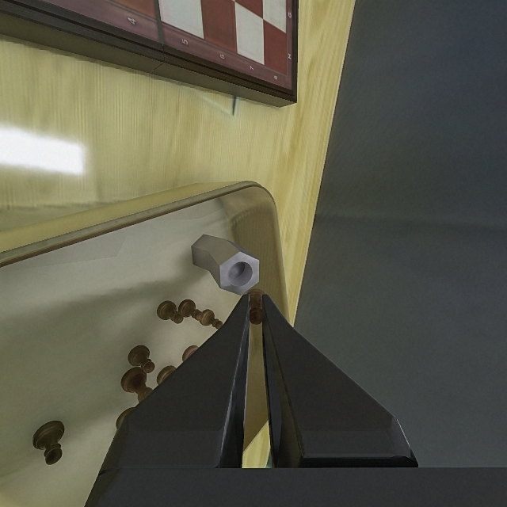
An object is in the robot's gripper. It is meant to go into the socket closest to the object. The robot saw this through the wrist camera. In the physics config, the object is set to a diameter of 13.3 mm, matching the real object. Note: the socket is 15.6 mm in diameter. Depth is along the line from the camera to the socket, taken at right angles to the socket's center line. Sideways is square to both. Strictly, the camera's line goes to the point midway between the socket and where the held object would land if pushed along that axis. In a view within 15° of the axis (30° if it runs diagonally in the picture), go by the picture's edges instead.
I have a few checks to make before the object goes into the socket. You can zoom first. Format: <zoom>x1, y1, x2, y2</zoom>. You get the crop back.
<zoom>200, 240, 300, 340</zoom>
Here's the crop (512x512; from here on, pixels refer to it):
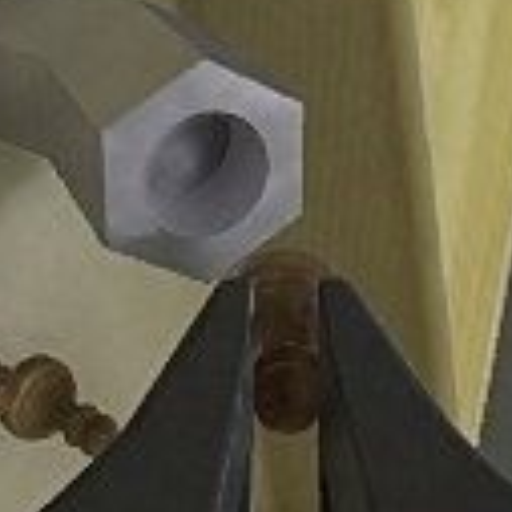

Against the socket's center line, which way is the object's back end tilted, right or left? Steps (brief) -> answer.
Leading end at (284, 302)
20 mm back along its center line: (284, 414)
If it were straight, that would be at (370, 402)
The difference has a component of 71.8 px left
At about 11.03 px/mm, that's 71.8 / 11.03 = 6.5 mm
Its back end leans asin(6.5 / 20) = 19° that way, so its leading end points right
Answer: left

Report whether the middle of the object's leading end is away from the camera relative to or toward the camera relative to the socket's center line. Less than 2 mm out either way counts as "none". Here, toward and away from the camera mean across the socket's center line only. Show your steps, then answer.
Leading end at (284, 302), socket at (206, 175)
Gap along the axis ≈ 16.4 mm
Pushed straight in, it lands at (229, 238)
Its miss has a component of 62.3 px away from the camera
Scale that way ≈ 7.32 px/mm
Offset = 62.3 / 7.32 = 8.5 mm
Answer: away
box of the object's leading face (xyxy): [223, 247, 345, 356]
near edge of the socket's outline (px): (167, 130)
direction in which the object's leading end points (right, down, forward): [0.01, -0.33, 0.94]
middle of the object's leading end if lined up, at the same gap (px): (260, 234)
